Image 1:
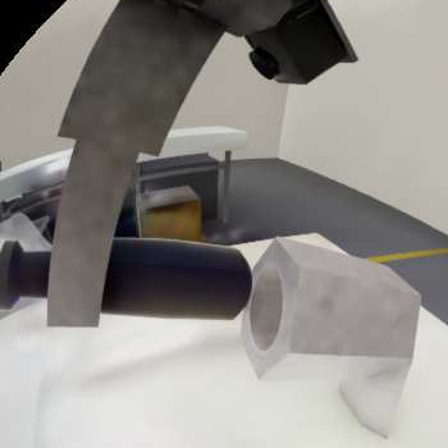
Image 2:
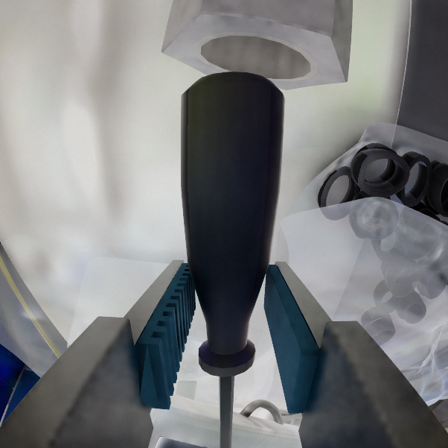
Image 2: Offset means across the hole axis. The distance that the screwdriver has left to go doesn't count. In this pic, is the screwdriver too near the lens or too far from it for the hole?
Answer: Too near

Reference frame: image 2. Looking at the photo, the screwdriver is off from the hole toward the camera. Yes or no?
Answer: Yes

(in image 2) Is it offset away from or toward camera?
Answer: Toward

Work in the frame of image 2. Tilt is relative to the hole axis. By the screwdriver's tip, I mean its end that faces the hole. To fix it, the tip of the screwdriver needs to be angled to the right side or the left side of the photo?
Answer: It needs to be angled to the right side.

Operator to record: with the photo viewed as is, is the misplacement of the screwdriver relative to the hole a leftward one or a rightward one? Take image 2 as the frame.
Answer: Leftward

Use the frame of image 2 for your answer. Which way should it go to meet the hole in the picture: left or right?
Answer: Right

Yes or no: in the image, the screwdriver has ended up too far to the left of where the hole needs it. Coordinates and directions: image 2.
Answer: Yes
